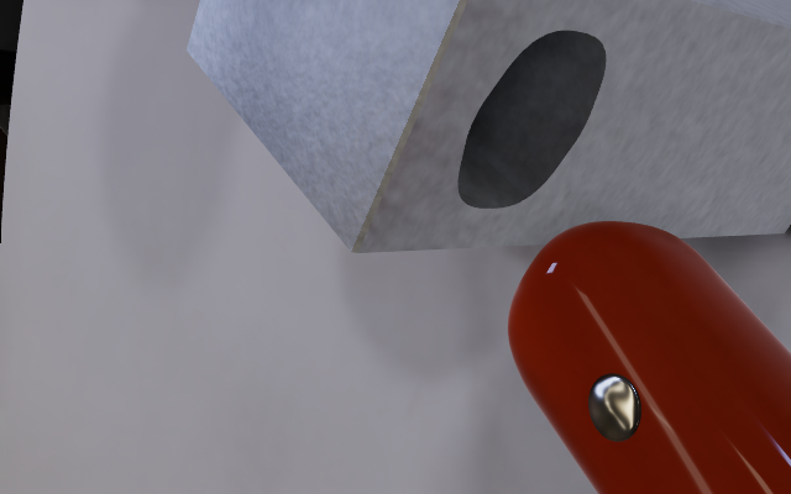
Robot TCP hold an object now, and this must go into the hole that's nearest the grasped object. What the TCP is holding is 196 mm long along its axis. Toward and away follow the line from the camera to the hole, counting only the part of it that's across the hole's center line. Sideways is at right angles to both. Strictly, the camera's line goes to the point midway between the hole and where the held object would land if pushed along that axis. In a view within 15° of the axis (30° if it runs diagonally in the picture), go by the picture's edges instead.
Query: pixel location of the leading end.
[557, 258]

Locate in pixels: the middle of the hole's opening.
[532, 125]

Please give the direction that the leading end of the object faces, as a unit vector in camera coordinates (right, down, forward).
[-0.40, -0.65, 0.64]

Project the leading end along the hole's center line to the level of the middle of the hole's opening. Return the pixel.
[473, 178]

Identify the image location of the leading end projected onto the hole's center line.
[622, 199]

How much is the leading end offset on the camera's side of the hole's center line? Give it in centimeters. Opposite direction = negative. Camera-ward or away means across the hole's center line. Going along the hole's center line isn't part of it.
0.13

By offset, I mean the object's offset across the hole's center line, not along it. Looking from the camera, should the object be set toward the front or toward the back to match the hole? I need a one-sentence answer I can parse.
It should be set toward the back.

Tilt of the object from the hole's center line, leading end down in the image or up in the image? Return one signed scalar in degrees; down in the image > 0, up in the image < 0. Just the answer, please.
-6

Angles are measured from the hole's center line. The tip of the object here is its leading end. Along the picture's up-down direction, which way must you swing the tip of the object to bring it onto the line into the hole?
Downward

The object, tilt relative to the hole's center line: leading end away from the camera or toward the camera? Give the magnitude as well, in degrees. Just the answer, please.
Away, 5°

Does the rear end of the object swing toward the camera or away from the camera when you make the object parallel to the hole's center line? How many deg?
Away, 5°
